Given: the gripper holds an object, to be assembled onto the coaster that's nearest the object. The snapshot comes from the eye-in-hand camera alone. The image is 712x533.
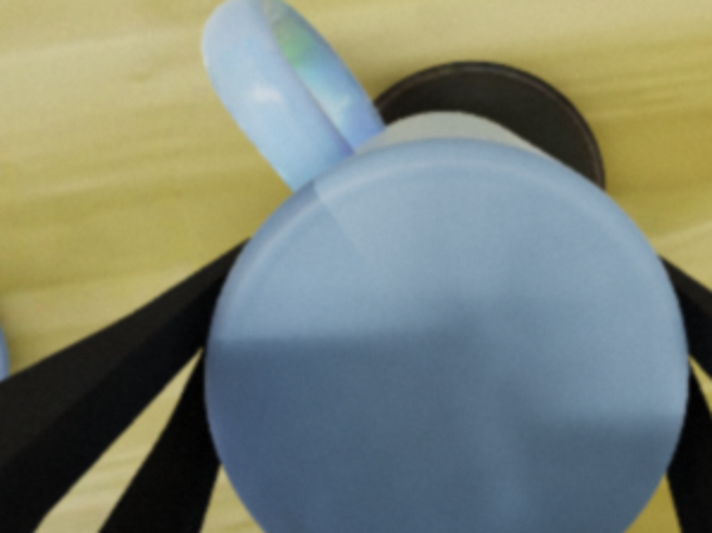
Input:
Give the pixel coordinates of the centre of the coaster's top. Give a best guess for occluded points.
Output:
(471, 201)
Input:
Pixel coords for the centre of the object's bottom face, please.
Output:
(444, 229)
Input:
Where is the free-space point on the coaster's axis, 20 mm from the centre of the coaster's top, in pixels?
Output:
(479, 220)
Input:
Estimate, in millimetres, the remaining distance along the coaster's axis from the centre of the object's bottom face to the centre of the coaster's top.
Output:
Hard to tell at this size: roughly 8 to 30 mm. A closer look would help.
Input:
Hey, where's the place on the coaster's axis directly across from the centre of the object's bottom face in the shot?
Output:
(481, 227)
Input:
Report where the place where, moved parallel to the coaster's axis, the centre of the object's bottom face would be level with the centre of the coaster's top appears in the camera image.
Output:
(439, 203)
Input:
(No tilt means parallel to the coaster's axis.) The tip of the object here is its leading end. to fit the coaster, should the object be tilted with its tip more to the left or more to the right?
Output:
left
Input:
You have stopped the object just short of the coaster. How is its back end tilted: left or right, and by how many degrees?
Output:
Left, 2°
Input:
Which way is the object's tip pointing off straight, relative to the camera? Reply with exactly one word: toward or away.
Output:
away
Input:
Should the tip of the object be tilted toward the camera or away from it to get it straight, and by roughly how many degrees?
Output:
Toward the camera, 8°
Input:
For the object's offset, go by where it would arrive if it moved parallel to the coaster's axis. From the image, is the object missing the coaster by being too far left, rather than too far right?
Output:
Yes
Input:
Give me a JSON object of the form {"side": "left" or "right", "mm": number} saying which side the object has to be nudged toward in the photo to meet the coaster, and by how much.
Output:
{"side": "right", "mm": 12}
